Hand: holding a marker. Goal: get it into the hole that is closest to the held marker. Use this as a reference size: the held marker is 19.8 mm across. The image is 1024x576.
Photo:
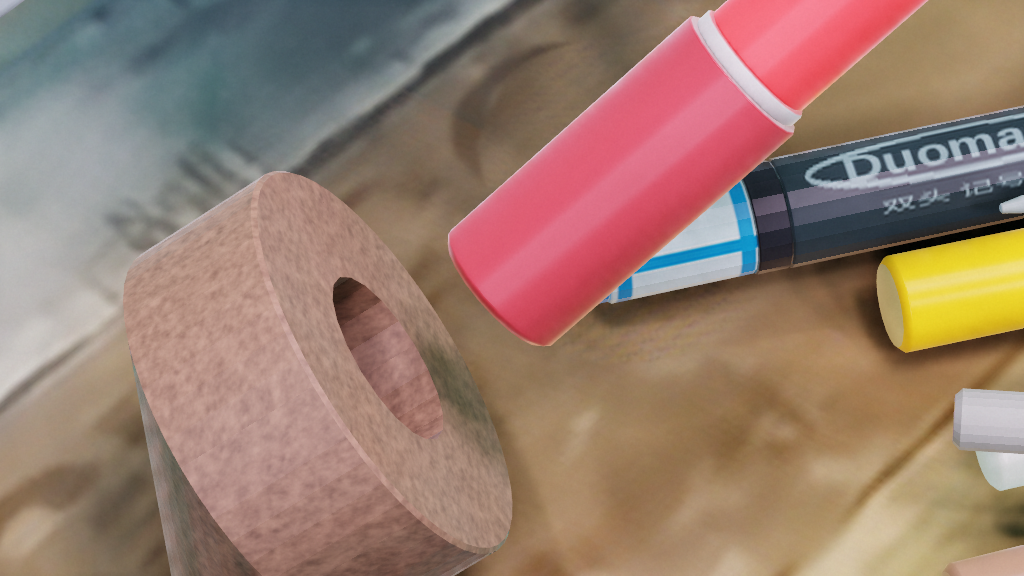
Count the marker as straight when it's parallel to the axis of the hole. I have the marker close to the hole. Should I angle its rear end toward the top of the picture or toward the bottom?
Bottom
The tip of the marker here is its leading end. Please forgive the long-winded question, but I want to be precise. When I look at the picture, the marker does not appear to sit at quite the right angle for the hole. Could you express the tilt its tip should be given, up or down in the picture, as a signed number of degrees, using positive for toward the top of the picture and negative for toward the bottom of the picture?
+9.4°
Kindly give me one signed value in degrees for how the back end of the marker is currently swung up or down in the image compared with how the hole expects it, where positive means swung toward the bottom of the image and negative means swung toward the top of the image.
-9.4°
